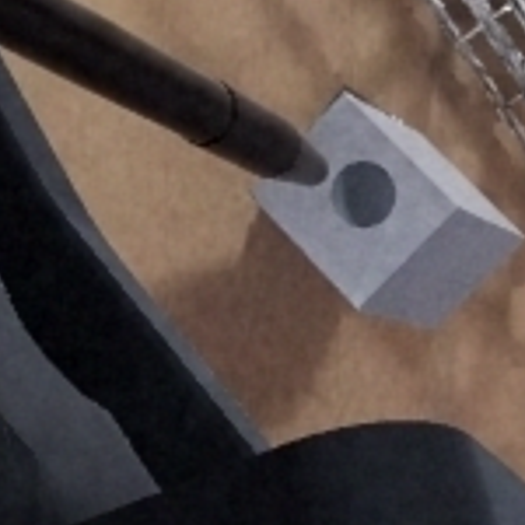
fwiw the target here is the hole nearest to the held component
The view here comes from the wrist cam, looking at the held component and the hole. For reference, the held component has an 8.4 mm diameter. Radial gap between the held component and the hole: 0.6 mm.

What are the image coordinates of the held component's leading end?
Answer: [322, 175]
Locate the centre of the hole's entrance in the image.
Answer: [363, 194]
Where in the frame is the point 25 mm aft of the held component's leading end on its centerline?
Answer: [255, 138]
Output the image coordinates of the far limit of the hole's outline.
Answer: [332, 181]
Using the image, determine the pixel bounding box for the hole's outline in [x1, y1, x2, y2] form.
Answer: [330, 161, 396, 227]
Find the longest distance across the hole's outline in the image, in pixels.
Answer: 67
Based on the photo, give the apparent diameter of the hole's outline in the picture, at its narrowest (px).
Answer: 66
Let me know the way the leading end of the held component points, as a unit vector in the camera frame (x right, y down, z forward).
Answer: [0.48, 0.29, 0.83]
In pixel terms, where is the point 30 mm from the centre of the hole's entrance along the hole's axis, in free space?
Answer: [297, 167]
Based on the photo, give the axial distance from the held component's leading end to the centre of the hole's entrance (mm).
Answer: 21
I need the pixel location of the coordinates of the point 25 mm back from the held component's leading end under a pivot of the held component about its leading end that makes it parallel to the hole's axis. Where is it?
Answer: [261, 149]
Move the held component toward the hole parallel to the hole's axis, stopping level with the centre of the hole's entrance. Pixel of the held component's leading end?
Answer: [366, 193]
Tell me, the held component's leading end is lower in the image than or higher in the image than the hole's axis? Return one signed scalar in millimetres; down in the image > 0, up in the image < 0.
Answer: 0
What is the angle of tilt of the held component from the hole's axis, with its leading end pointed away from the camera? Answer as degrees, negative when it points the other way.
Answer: -3
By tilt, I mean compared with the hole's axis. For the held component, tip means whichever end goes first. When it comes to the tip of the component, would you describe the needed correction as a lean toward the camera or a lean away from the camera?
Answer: Away
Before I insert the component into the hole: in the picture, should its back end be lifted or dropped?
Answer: Dropped
